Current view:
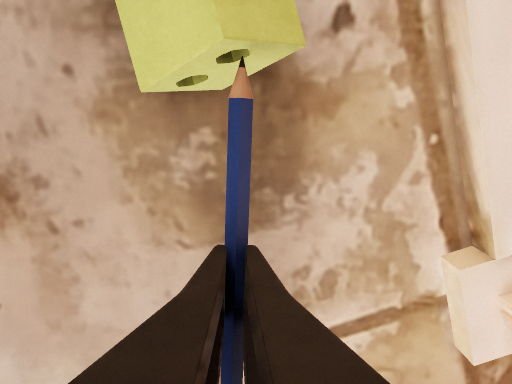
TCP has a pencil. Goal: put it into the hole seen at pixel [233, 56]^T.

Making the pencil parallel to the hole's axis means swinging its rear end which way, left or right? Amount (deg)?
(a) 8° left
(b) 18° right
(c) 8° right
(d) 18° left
b
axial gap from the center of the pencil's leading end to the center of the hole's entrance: 3 mm

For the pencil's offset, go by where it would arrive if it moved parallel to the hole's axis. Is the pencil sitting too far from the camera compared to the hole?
No

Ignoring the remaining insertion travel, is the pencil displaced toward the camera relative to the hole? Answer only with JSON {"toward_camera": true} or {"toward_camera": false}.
{"toward_camera": true}
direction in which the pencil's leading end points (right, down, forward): [0.04, -0.99, -0.14]
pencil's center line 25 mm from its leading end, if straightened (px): (267, 148)
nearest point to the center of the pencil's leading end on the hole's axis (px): (235, 65)
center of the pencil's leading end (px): (242, 56)
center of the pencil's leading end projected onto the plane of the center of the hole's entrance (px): (239, 46)

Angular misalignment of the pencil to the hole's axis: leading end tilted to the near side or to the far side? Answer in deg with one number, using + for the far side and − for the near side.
-6

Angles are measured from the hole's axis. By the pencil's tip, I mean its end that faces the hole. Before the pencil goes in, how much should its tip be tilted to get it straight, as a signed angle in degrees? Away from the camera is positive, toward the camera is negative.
+6°
